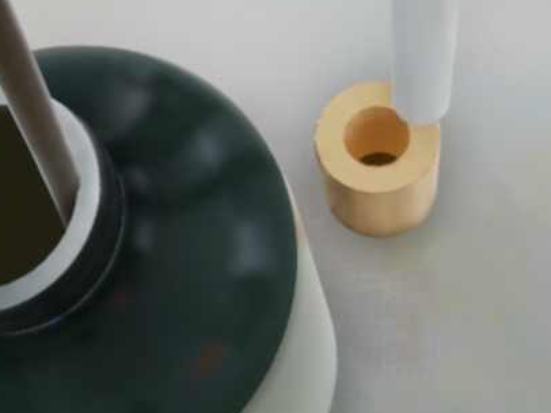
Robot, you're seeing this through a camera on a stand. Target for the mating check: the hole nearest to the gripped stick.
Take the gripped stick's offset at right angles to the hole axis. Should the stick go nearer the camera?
No
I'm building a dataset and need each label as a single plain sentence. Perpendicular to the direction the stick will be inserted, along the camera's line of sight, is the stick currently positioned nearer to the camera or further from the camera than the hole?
It is positioned nearer to the camera.
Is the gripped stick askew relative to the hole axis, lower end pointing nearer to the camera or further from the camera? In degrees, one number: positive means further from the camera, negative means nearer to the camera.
-1
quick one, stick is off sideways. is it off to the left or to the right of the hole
to the right
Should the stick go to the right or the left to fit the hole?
It should go to the left.
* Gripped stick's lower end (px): (420, 102)
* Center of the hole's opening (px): (376, 136)
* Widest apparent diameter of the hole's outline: 67 px
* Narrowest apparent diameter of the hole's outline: 59 px
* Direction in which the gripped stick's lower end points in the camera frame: [0.29, 0.34, 0.90]
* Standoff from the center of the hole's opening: 24.7 mm
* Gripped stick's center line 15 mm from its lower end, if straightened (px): (422, 57)
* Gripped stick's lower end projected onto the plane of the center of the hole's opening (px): (419, 160)
